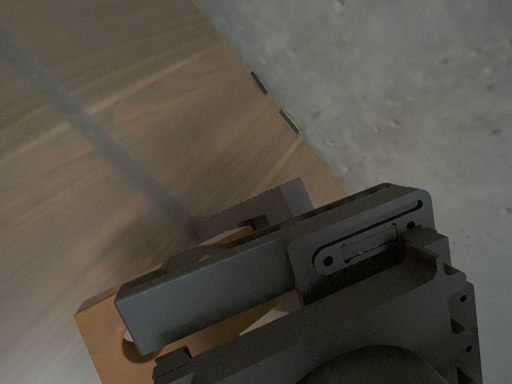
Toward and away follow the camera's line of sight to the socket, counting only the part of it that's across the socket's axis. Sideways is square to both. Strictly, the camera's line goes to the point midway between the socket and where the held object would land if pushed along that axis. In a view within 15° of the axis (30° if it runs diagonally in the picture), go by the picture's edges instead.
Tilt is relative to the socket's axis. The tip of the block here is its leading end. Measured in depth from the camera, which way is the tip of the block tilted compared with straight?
Toward the camera
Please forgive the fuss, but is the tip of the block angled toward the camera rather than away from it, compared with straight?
Yes
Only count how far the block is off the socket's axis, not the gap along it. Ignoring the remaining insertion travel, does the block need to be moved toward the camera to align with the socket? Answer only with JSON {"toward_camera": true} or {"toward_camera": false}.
{"toward_camera": true}
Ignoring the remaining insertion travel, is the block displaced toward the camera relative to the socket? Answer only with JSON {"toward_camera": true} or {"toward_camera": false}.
{"toward_camera": false}
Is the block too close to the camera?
No.
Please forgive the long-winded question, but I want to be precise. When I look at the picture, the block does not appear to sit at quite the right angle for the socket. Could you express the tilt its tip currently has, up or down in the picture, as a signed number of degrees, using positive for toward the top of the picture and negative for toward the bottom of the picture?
-3°
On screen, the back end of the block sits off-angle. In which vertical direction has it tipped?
Up
